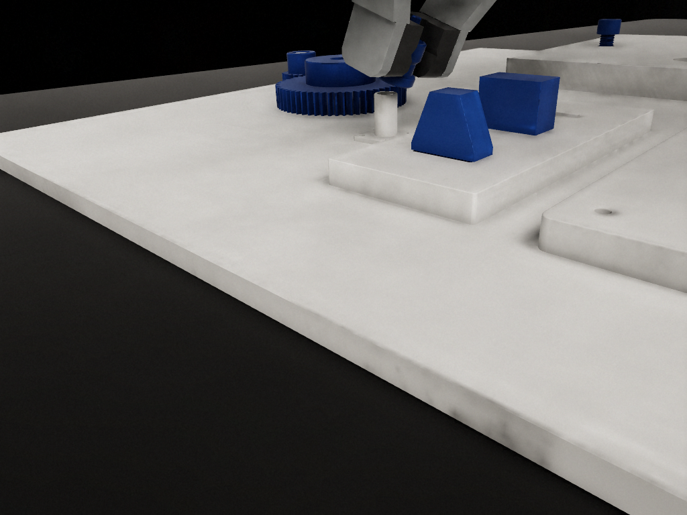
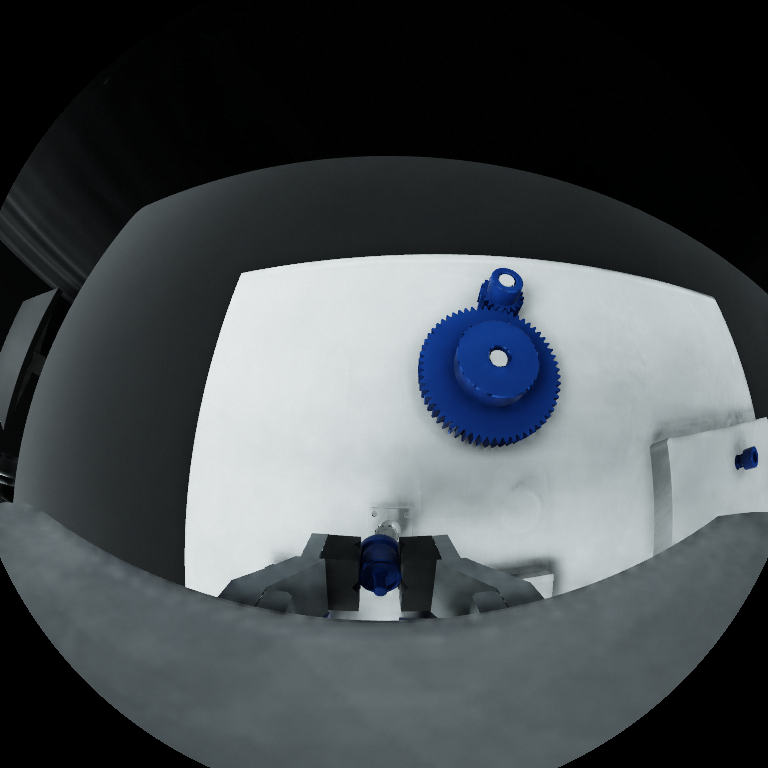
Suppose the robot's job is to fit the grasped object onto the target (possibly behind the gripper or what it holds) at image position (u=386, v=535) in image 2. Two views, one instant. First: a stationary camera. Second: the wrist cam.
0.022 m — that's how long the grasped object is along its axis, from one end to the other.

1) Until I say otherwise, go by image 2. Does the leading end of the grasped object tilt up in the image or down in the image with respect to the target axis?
Up
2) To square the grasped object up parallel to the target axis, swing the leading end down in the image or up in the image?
Down
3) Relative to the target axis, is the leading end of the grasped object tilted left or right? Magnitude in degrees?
Left, 7°
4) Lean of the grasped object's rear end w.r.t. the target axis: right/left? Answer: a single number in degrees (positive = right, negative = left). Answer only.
7
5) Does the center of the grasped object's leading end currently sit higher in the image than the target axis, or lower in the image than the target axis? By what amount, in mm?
Lower, 4.9 mm
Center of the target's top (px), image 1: (385, 93)
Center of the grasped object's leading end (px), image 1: (393, 80)
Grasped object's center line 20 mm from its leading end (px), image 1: (415, 21)
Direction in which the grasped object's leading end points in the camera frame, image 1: [-0.30, 0.79, 0.54]
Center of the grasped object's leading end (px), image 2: (379, 551)
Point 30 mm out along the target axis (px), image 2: (374, 551)
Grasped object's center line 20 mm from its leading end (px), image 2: (380, 588)
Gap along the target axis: 4.9 mm
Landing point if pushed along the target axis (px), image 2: (381, 548)
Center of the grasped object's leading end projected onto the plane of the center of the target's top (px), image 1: (393, 94)
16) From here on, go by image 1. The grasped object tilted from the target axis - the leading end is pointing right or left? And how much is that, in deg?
Left, 20°
